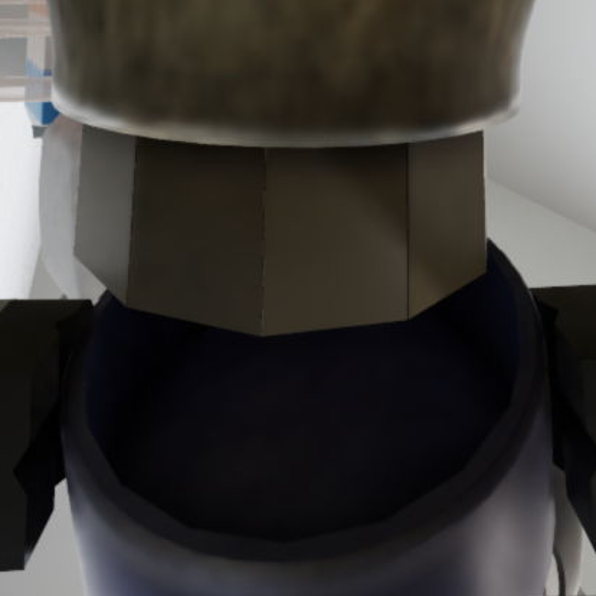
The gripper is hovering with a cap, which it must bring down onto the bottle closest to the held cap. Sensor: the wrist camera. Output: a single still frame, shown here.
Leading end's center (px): [303, 299]
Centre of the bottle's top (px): [287, 215]
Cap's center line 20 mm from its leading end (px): [317, 448]
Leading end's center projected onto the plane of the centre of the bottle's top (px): [305, 215]
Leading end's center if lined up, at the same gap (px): [285, 299]

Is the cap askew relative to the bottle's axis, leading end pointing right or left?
Left

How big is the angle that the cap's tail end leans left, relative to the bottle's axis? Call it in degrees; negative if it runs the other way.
-6.6

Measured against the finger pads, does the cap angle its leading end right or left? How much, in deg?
Left, 4.1°

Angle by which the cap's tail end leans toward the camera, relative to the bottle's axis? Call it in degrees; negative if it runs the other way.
-10.8
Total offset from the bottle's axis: 2 mm
